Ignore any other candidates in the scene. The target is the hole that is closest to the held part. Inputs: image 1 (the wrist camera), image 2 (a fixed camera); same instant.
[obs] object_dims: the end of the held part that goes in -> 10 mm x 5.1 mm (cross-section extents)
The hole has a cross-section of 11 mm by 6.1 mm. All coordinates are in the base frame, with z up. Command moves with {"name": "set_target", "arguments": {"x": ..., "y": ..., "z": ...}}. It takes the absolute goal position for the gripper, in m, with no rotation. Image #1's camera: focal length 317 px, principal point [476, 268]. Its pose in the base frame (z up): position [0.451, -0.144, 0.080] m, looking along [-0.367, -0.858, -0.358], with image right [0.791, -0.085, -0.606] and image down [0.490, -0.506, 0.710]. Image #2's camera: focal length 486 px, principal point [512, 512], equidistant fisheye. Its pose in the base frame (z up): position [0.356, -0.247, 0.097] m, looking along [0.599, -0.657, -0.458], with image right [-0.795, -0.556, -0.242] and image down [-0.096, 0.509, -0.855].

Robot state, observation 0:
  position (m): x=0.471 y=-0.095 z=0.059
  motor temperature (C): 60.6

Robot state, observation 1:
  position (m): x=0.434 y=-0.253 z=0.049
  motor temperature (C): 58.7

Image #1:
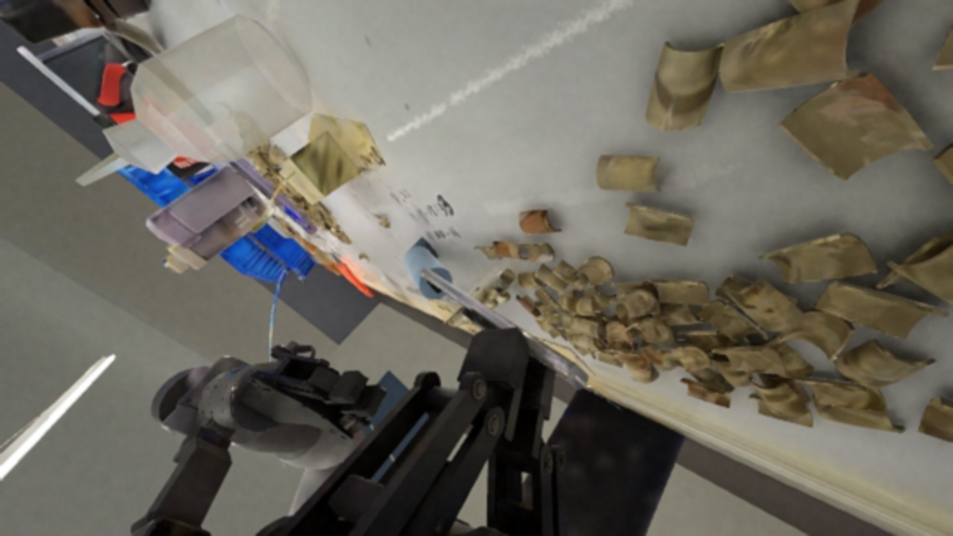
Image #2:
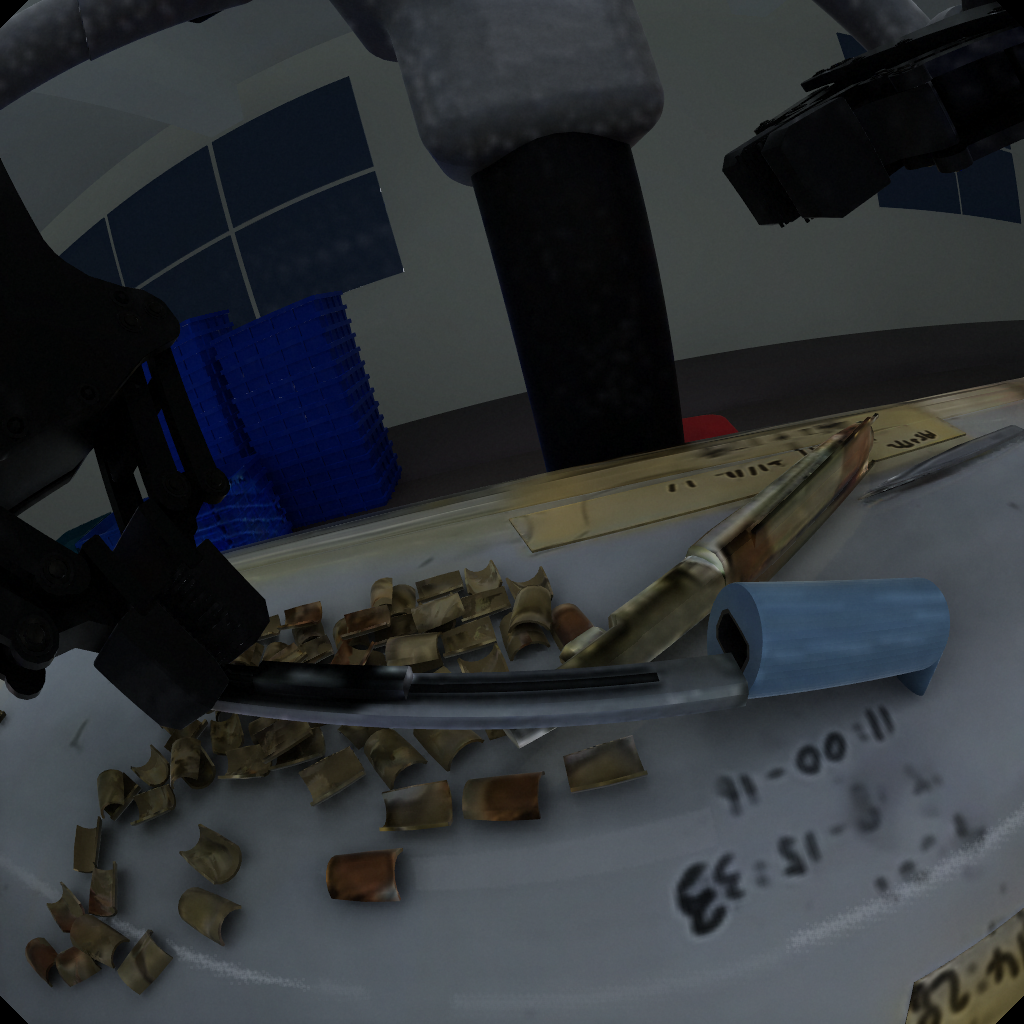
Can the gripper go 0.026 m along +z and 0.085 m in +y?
{"name": "set_target", "arguments": {"x": 0.434, "y": -0.168, "z": 0.075}}
